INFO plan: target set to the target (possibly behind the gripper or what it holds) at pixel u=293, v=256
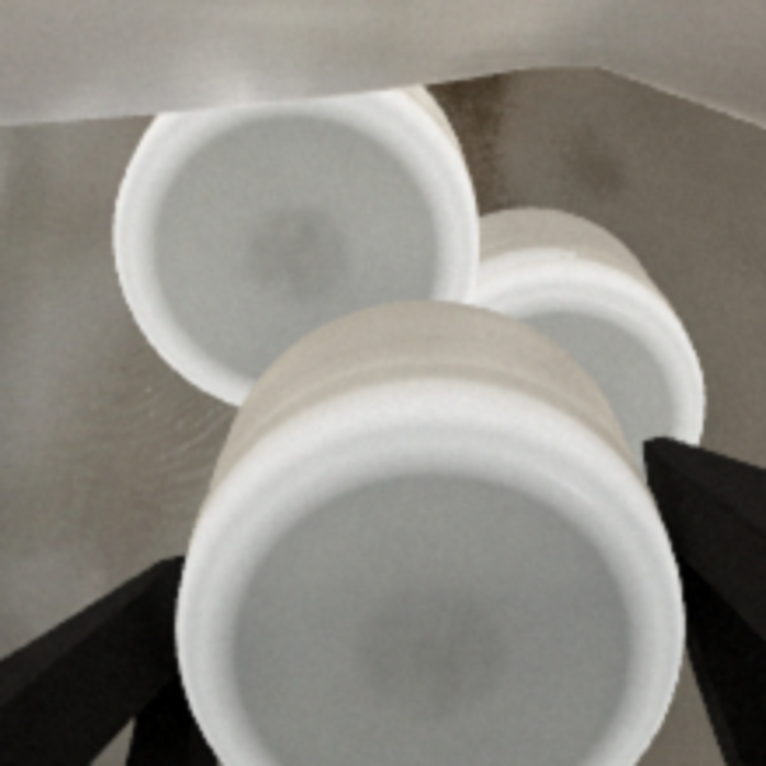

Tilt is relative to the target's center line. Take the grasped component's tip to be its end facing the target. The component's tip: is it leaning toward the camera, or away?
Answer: away

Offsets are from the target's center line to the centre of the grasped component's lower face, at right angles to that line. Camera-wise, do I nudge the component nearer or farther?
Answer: nearer

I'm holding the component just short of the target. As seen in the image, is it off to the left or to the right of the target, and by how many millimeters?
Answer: To the right, 19 mm
